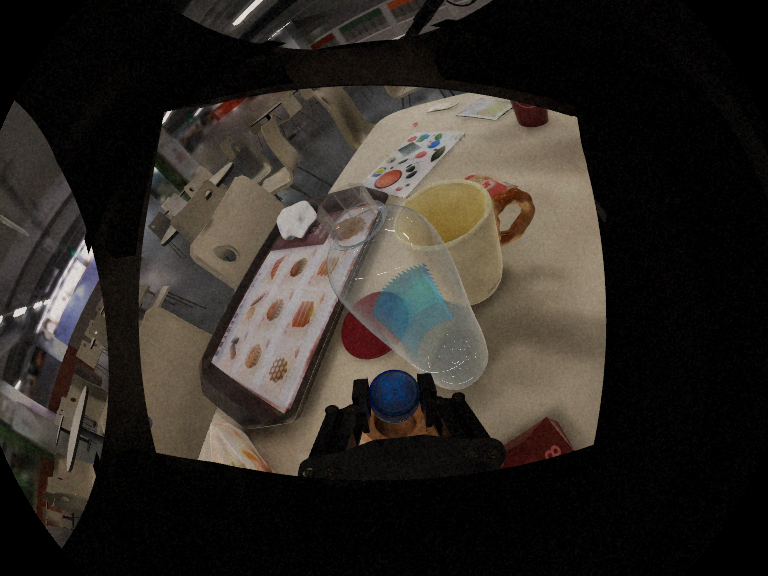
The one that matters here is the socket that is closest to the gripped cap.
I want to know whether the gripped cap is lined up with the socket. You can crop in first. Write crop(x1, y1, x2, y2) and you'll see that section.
crop(330, 350, 430, 450)
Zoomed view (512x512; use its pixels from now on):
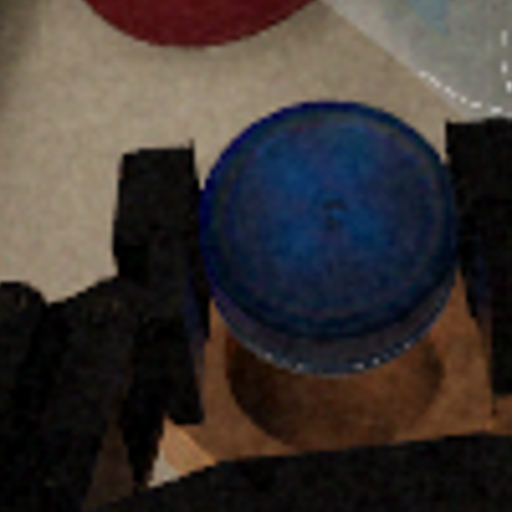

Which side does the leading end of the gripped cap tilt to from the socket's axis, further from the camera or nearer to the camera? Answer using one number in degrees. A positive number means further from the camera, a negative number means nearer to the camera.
7

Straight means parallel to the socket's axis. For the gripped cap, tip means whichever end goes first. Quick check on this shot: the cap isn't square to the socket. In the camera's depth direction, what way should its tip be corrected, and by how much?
Toward the camera, 7°

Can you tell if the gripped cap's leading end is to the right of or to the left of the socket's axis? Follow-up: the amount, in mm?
left, 0.2 mm
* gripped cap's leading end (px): (330, 260)
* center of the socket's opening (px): (334, 352)
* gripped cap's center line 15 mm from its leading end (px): (328, 217)
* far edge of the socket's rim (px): (331, 257)
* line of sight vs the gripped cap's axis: 20°
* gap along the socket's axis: 34.8 mm
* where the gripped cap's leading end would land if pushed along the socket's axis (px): (333, 365)
